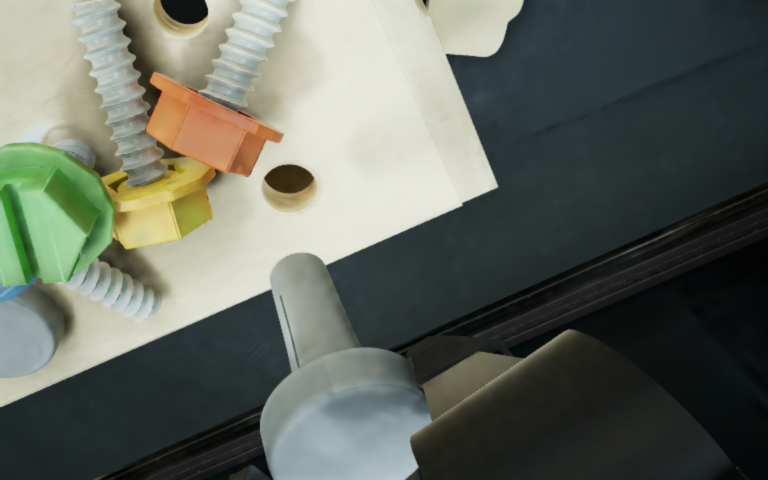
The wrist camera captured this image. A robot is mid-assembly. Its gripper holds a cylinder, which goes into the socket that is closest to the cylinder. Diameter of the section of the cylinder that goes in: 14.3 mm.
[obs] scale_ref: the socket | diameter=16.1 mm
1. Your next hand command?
Tilt the cylinder's back end 10 degrees to the left, pivoting on its leading end. Shift the cylinder 1.6 mm to the left and 0.6 mm toward the viewer. Then slide it straight in.
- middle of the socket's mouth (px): (289, 189)
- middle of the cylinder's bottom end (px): (298, 275)
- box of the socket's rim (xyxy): [261, 164, 317, 212]
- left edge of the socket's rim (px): (261, 189)
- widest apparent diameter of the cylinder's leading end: 58 px
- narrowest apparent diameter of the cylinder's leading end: 45 px
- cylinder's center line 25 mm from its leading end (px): (321, 342)
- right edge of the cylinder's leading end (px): (326, 271)
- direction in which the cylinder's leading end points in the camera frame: [-0.29, -0.54, 0.79]
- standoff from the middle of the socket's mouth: 42.1 mm
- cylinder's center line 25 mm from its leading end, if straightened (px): (300, 344)
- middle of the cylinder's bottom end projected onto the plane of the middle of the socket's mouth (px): (295, 190)
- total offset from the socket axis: 1.7 mm
